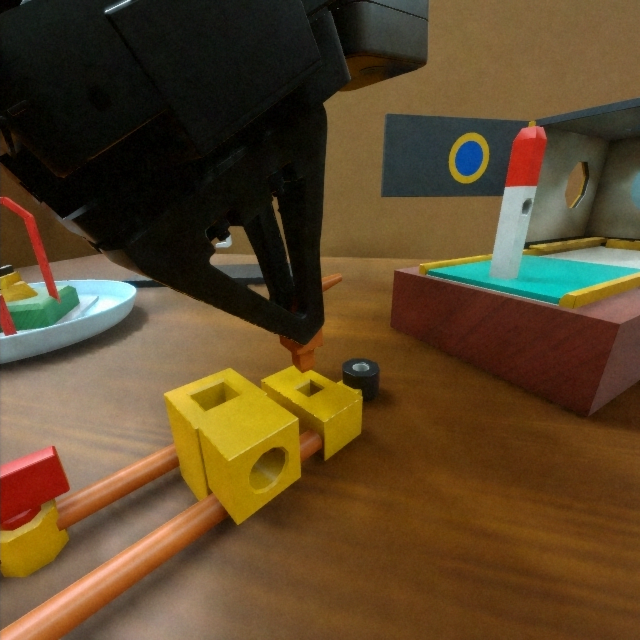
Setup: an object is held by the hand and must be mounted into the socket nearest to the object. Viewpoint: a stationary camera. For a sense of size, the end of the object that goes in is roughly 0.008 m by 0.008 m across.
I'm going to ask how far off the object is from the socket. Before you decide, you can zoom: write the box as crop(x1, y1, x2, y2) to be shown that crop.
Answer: crop(250, 310, 350, 410)
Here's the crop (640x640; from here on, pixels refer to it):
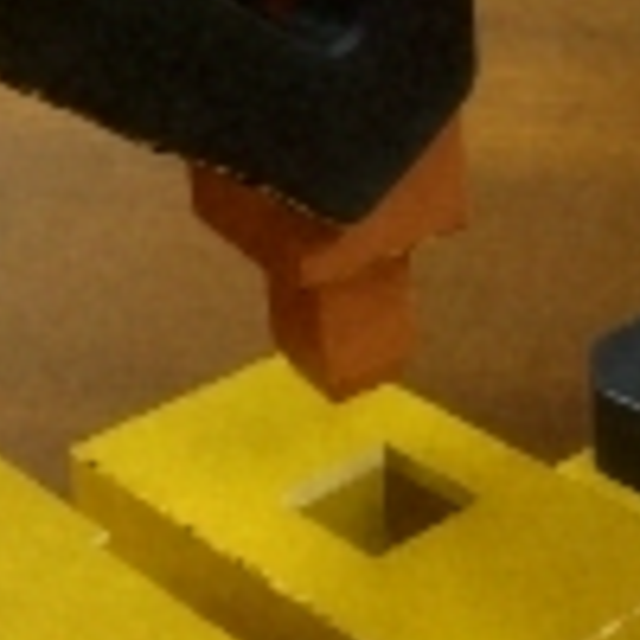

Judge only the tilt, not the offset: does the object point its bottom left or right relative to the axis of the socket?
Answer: right

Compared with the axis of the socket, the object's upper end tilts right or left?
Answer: left

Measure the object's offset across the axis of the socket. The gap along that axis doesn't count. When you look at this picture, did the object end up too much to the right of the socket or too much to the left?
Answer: left

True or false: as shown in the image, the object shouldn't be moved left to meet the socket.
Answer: True

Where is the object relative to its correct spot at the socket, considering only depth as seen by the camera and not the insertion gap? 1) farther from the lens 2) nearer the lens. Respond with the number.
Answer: 1

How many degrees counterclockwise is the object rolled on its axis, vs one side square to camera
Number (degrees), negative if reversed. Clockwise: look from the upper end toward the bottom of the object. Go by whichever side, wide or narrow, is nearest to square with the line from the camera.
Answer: 28

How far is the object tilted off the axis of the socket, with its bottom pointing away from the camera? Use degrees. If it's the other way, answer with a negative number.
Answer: 4

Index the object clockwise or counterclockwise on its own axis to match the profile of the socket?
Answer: counterclockwise

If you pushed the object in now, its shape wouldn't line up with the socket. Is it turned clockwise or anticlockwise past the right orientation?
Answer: It's turned clockwise past it.

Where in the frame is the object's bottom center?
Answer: (348, 377)

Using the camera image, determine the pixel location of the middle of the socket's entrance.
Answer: (379, 498)

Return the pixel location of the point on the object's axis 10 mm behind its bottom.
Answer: (335, 261)

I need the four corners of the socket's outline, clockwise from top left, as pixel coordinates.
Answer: (285, 498), (383, 448), (473, 497), (375, 552)

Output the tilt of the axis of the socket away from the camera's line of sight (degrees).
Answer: 57 deg

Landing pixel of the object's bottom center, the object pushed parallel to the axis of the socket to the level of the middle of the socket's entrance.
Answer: (351, 448)

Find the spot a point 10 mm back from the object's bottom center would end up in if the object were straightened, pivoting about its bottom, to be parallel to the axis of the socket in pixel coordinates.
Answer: (344, 256)
